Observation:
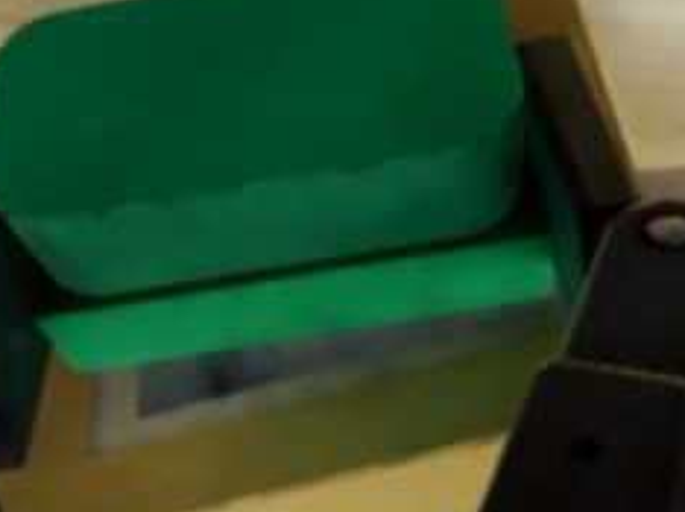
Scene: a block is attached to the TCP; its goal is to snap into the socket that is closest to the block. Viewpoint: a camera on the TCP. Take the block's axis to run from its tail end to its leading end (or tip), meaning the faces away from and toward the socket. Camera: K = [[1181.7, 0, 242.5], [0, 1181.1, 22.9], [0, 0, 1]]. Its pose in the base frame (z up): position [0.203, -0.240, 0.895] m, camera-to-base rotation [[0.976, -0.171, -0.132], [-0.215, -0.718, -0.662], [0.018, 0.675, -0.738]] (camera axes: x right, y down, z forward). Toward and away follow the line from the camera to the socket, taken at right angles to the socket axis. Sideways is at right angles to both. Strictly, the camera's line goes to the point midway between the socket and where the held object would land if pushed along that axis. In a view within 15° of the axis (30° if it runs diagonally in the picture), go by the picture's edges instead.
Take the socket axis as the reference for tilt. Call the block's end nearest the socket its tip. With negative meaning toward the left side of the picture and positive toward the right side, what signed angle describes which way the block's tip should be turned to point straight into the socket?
+8°

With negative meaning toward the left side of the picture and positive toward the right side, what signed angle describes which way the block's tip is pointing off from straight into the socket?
-8°

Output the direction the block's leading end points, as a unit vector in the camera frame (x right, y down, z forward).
[0.19, 0.57, 0.80]

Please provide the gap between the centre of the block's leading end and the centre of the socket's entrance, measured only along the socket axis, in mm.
12.6

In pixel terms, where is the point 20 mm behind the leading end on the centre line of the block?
(269, 158)

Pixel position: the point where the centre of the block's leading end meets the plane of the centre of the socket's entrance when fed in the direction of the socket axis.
(332, 275)

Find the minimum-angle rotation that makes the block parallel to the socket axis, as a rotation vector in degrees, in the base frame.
[-12, -3, 15]

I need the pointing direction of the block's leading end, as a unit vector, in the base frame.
[-0.02, -0.98, -0.21]

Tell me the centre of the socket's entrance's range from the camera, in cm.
17.5 cm

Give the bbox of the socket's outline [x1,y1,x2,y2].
[136, 112, 573, 420]

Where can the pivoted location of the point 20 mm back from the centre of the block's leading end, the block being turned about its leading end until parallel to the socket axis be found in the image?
(228, 141)

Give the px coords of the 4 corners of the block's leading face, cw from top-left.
(72, 167), (500, 90), (554, 297), (74, 374)

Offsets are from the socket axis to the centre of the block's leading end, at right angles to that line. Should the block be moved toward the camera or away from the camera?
away from the camera

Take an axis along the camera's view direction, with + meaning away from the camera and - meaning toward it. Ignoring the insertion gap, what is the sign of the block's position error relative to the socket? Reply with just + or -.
-

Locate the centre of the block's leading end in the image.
(294, 227)

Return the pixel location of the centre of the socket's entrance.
(333, 264)

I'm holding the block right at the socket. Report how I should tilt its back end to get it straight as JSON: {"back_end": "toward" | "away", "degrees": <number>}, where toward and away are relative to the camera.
{"back_end": "away", "degrees": 18}

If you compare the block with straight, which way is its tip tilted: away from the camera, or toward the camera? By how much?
Away from the camera, 18 degrees

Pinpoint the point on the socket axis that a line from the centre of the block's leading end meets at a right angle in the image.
(296, 215)
